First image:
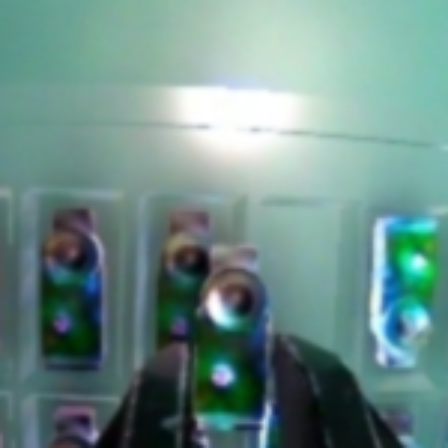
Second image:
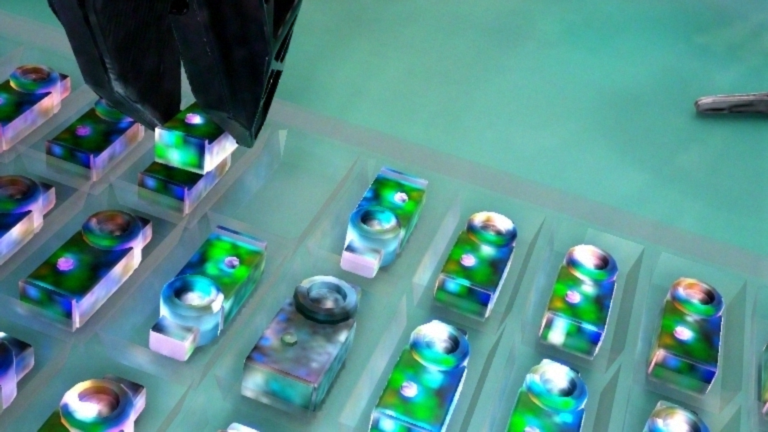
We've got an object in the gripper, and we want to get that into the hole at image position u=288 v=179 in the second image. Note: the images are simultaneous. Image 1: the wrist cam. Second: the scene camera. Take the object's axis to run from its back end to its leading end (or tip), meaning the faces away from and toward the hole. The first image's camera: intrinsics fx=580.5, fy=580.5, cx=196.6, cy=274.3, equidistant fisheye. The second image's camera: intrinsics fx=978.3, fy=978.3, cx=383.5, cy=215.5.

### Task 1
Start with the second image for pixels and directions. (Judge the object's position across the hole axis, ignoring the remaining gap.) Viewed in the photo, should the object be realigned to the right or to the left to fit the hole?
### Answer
Right

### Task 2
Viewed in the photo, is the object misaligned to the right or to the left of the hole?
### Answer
Left

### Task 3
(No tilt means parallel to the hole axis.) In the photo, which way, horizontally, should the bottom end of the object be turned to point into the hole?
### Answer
Left

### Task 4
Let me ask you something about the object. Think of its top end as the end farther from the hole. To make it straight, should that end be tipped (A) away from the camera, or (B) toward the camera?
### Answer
B

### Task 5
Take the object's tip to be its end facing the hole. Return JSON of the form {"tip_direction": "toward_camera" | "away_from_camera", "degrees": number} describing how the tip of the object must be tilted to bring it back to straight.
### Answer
{"tip_direction": "away_from_camera", "degrees": 5.4}

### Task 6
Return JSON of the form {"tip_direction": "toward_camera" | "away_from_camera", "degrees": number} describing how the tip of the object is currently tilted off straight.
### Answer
{"tip_direction": "toward_camera", "degrees": 5.4}
